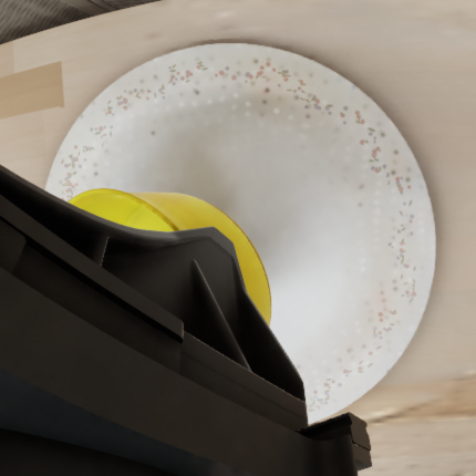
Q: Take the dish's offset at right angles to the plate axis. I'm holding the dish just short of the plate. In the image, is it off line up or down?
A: up
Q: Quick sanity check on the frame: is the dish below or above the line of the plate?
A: Above
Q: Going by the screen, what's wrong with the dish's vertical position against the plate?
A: It's high
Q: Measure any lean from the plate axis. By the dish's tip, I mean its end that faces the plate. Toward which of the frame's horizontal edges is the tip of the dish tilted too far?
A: Toward the top edge
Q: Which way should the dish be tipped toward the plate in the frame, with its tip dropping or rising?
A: dropping
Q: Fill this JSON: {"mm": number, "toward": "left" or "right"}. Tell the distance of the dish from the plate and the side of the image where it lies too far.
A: {"mm": 3.9, "toward": "left"}
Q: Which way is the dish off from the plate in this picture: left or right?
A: left
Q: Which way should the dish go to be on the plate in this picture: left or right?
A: right
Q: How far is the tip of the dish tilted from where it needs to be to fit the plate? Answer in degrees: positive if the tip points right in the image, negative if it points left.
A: +22°
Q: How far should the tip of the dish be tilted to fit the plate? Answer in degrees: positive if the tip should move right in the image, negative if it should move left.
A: -22°
